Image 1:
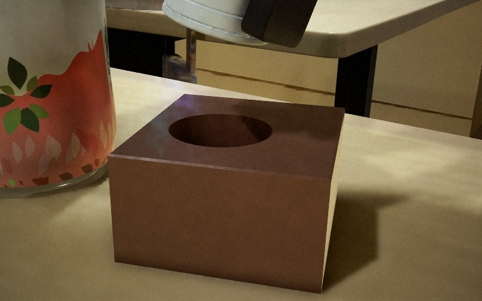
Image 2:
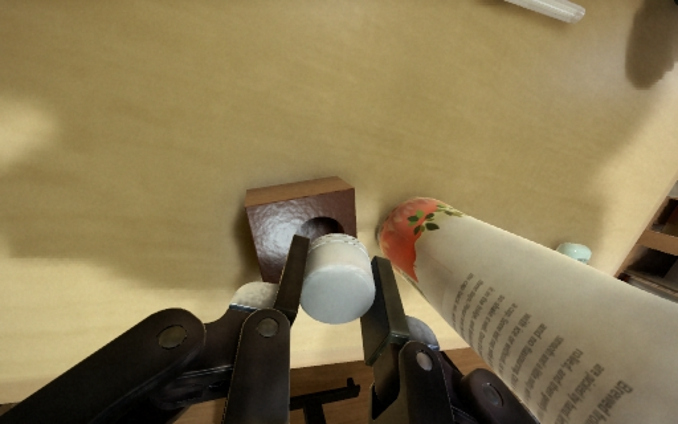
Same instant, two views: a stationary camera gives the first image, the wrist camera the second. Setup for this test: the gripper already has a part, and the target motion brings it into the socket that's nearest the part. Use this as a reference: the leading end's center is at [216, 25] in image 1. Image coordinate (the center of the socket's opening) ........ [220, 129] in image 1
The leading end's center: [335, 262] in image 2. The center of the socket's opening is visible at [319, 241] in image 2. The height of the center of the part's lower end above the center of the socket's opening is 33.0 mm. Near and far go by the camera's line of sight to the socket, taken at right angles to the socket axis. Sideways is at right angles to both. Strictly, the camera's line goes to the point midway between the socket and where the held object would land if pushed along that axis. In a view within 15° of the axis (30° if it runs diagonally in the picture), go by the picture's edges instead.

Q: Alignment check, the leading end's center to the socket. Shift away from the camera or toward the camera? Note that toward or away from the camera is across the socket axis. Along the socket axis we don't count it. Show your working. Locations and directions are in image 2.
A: Image 2: leading end at [335, 262], socket at [319, 241]
Image 1: leading end at [216, 25], socket at [220, 129]
Let g be the gap along the axis, d the offset away from image 2's camera, and s the offset to the right in image 2
s ≈ 2.0 mm
In image 2 it looks 12.1 mm out along the axis: 0.51 g + 0.86 d - 0.01 s = 12.1
In image 1 it looks 29.3 mm out along the axis: 0.94 g + 0.33 d - 0.03 s = 29.3
Solving: g = 33.2 mm, d = -5.6 mm
Final answer: away
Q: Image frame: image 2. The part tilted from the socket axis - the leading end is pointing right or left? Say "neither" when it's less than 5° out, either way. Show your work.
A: Leading end at [335, 262]
20 mm back along its center line: [337, 292]
If it were straight, that would be at [351, 289]
The difference has a component of 13.4 px left
At about 2.6 px/mm, that's 13.4 / 2.6 = 5.2 mm
Its back end leans asin(5.2 / 20) = 15° that way, so its leading end points right
Final answer: right
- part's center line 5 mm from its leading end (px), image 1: [221, 8]
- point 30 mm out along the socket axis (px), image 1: [221, 32]
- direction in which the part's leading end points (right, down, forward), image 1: [-0.29, 0.87, 0.40]
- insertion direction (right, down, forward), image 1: [-0.02, 0.93, 0.36]
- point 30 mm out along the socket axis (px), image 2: [334, 269]
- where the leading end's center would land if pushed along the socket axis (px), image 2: [318, 232]
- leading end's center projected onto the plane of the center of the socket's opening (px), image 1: [215, 135]
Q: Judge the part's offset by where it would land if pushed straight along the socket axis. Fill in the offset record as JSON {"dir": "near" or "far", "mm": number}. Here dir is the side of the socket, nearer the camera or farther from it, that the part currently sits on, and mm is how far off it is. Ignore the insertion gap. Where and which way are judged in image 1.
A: {"dir": "near", "mm": 5.7}
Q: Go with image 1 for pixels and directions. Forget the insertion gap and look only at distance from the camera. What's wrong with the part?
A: Too close to the camera.
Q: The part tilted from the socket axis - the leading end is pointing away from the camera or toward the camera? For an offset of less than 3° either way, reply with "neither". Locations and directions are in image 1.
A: away
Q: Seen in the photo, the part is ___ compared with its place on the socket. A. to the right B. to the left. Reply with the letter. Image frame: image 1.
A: B
